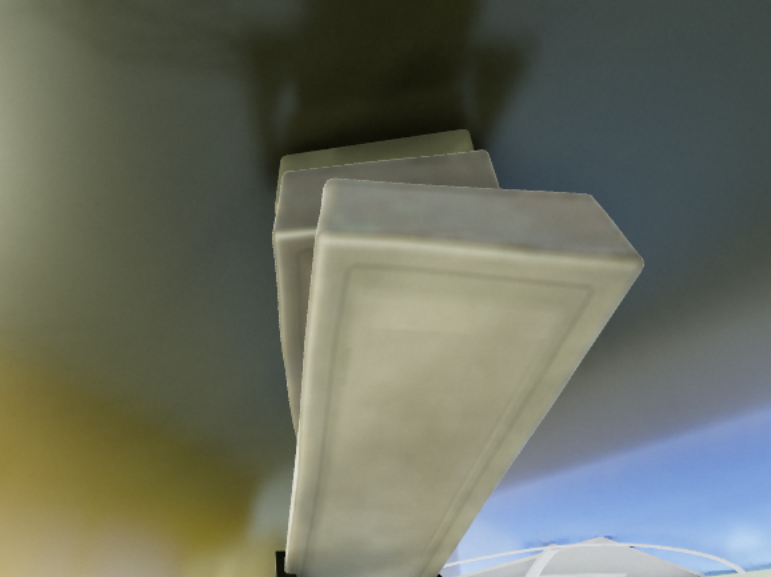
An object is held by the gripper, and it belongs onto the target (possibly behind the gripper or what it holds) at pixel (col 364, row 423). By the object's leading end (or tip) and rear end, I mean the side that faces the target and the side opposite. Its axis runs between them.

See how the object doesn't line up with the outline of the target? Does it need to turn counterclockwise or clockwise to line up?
counterclockwise
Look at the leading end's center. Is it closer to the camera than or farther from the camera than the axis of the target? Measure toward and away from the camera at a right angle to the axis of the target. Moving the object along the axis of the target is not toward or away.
closer
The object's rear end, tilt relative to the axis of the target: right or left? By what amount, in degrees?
right, 1°
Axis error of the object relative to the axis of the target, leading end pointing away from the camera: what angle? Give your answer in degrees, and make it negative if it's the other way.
10
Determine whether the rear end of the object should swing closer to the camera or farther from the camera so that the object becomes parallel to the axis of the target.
farther
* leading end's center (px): (378, 442)
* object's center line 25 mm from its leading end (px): (383, 508)
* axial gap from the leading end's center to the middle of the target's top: 0.016 m
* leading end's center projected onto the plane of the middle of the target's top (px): (376, 399)
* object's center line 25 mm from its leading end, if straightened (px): (381, 517)
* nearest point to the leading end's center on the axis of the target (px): (365, 464)
